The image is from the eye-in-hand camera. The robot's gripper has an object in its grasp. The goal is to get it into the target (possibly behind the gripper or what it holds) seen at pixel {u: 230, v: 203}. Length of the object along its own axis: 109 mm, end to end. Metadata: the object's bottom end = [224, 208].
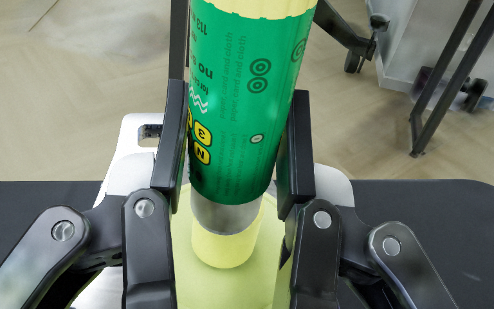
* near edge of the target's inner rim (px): [225, 228]
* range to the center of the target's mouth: 18.9 cm
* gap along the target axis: 12.3 mm
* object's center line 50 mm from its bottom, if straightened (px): [242, 108]
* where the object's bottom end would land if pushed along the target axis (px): [221, 227]
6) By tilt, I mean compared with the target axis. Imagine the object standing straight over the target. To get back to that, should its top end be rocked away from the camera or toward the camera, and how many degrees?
Away from the camera, 6 degrees.
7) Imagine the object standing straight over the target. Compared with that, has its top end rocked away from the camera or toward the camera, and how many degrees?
Toward the camera, 6 degrees.
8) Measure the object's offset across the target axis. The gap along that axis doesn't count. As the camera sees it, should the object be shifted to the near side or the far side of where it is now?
the far side
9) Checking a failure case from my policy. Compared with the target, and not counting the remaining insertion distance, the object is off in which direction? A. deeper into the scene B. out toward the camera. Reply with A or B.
B
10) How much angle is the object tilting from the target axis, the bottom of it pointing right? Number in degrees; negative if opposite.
1
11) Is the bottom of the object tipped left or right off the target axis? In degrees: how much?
right, 1°
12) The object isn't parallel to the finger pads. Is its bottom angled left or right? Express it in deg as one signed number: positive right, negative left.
0
